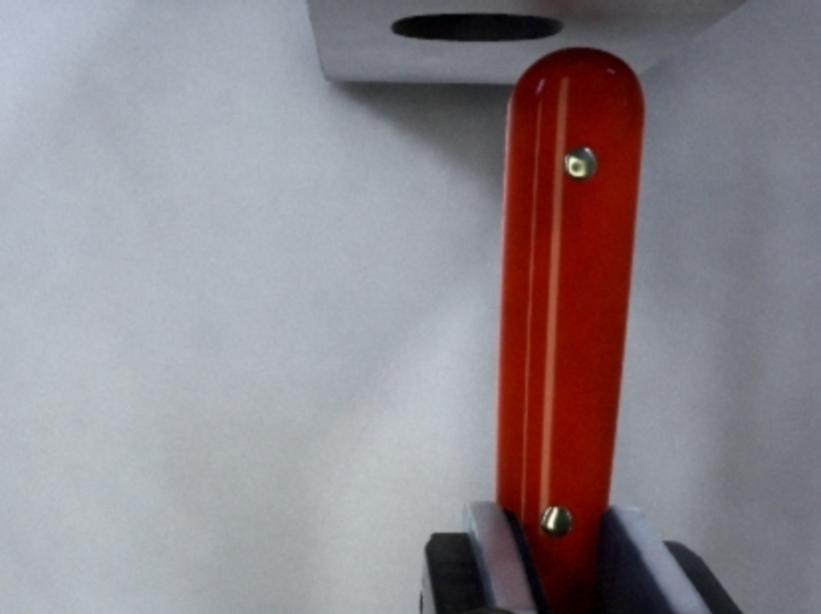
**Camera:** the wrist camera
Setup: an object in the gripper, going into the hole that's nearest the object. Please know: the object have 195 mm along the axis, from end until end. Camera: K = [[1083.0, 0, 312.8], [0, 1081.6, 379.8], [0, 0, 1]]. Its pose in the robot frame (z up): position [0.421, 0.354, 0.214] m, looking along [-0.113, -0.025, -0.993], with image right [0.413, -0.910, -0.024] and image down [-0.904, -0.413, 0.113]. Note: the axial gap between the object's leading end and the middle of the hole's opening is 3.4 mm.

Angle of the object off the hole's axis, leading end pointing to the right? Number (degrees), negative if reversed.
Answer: +1

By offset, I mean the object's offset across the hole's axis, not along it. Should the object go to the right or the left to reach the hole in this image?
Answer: The left

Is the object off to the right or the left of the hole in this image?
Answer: The right

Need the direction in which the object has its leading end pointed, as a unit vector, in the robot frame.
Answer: [0.93, 0.38, 0.00]

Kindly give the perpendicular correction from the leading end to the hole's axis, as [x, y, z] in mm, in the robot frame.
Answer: [-5.5, 13.0, -4.6]

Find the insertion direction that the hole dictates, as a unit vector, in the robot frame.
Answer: [0.92, 0.39, 0.00]

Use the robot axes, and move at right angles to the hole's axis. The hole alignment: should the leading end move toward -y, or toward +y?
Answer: +y

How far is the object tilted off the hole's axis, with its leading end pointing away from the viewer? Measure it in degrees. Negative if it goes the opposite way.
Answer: 0

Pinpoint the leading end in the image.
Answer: (579, 48)

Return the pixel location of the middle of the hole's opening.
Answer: (476, 28)

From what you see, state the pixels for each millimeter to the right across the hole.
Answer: 6.9

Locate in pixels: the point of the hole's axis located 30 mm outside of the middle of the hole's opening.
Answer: (468, 235)

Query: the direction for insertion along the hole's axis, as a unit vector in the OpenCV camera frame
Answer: [0.02, -0.99, -0.11]

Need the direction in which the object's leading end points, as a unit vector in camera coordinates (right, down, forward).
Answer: [0.04, -0.99, -0.12]

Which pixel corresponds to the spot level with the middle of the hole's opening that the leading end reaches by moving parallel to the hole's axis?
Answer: (580, 23)
